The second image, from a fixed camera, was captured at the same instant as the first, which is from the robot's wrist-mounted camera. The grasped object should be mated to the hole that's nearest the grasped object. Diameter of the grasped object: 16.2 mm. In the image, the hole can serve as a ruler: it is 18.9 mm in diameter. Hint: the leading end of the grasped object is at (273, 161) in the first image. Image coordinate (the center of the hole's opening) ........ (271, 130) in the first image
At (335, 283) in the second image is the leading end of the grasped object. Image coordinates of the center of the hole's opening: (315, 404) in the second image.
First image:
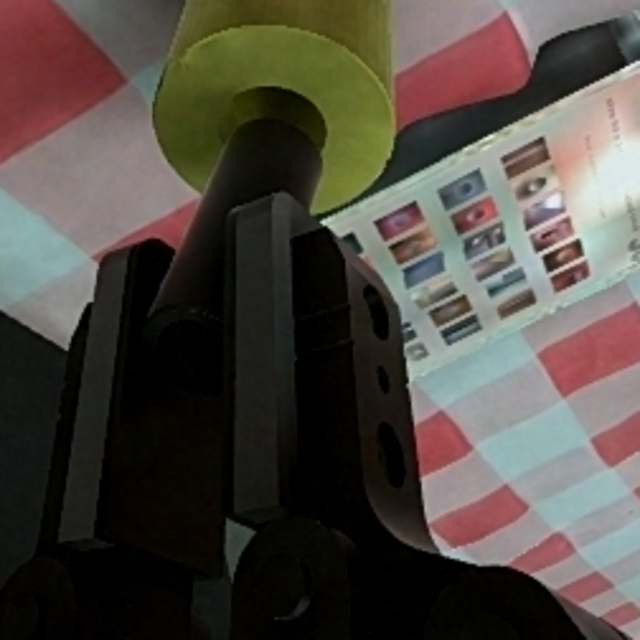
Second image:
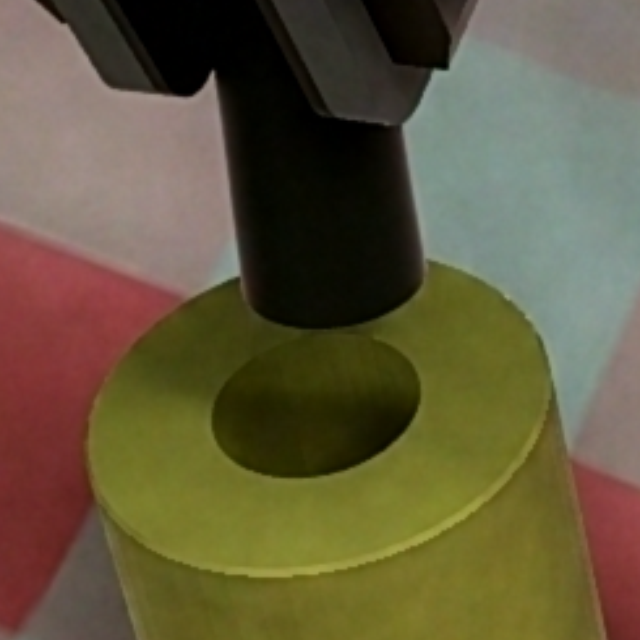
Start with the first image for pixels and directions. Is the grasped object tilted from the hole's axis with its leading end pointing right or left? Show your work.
Leading end at (273, 161)
30 mm back along its center line: (224, 280)
If it were straight, that would be at (252, 307)
The difference has a component of 31.2 px left
At about 7.62 px/mm, that's 31.2 / 7.62 = 4.1 mm
Its rear end leans asin(4.1 / 30) = 8° that way, so its leading end points right
=> right

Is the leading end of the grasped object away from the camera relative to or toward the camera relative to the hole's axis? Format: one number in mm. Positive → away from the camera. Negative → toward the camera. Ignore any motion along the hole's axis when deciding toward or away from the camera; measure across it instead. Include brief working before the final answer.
The first image: leading end at (273, 161), hole at (271, 130)
The second image: leading end at (335, 283), hole at (315, 404)
Let g be the gap along the axis, d the offset away from the first image's camera, and s the offset to the right in the first image
s ≈ 1.0 mm
In the first image it looks 4.8 mm out along the axis: 0.62 g + 0.78 d = 4.8
In the second image it looks 9.8 mm out along the axis: 0.76 g - 0.19 d - 0.62 s = 9.8
Solving: g = 12.7 mm, d = -4.0 mm
=> -4.0

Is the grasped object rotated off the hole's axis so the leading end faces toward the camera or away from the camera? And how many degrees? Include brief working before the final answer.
Leading end at (273, 161)
30 mm back along its center line: (224, 280)
If it were straight, that would be at (252, 307)
The difference has a component of 19.4 px toward the camera
At about 5.12 px/mm, that's 19.4 / 5.12 = 3.8 mm
Its rear end leans asin(3.8 / 30) = 7° that way, so its leading end points away from the camera
=> away, 7°

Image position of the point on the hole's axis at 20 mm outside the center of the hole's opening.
(259, 210)

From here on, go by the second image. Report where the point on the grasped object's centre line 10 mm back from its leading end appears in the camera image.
(320, 184)

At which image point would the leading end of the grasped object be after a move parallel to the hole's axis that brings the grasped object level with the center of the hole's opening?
(361, 391)

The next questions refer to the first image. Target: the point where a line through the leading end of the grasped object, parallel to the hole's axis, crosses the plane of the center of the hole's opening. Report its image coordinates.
(280, 113)

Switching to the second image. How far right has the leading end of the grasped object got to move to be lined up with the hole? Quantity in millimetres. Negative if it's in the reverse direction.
-4.2

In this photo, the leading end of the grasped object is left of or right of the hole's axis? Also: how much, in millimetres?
right, 4.2 mm
